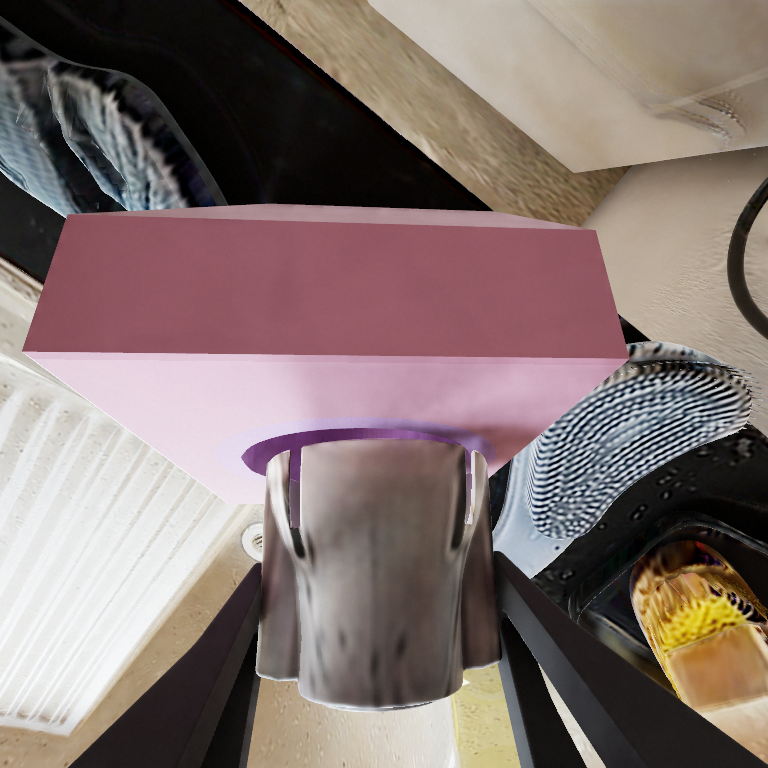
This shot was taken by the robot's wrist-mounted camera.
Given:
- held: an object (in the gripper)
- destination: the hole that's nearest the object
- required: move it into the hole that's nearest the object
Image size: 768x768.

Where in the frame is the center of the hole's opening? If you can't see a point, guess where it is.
(358, 465)

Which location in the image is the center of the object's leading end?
(377, 467)

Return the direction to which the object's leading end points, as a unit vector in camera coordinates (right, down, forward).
[-0.04, -0.92, 0.39]

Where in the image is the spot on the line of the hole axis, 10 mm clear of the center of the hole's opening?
(358, 498)

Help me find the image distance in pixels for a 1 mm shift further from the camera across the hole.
0.8

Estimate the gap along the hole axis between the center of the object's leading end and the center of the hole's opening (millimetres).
1.5

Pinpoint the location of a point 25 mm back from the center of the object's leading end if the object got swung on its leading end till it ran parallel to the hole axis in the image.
(379, 556)

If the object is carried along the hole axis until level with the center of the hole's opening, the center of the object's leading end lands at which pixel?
(377, 462)

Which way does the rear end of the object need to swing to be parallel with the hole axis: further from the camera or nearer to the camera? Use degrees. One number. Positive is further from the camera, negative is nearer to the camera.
-1

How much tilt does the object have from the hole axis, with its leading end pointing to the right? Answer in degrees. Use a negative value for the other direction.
-1

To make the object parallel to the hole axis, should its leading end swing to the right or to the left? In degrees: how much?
1° right

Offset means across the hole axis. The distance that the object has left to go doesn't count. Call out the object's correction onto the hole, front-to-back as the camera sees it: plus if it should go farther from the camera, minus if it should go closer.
+3.2 mm

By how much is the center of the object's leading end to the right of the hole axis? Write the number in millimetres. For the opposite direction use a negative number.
5.8

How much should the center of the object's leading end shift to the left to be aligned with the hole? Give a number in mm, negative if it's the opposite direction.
5.8
